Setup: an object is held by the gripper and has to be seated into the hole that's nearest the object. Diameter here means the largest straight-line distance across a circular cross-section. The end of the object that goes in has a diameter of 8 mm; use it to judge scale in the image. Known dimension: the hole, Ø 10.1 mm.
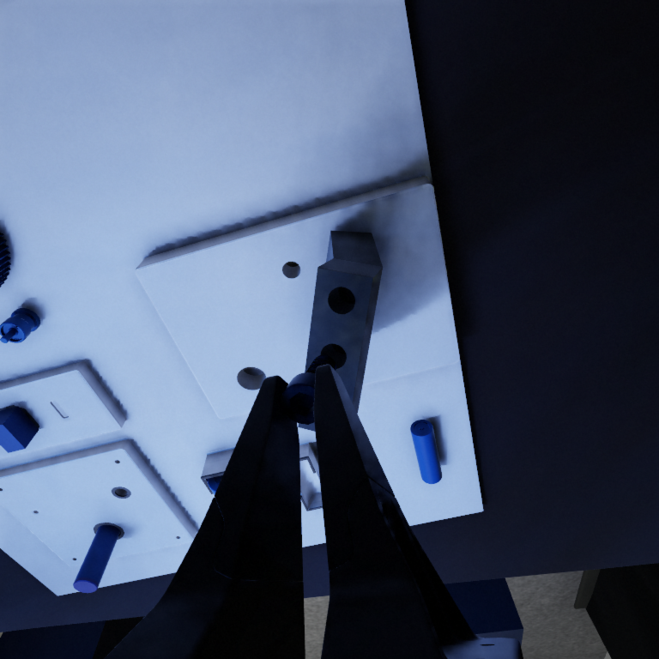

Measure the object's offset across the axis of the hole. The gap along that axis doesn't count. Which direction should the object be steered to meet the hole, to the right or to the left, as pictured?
It should be steered to the left.

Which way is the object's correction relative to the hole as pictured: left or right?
Left

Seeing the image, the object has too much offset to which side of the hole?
The right

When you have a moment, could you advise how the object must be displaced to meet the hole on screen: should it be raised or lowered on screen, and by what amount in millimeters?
Lowered, 3.9 mm

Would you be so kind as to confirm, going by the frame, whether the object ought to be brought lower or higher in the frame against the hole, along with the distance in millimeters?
Lower, 3.9 mm

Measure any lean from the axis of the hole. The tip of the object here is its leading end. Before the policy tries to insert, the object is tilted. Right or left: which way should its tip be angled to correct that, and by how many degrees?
Right, 3 degrees
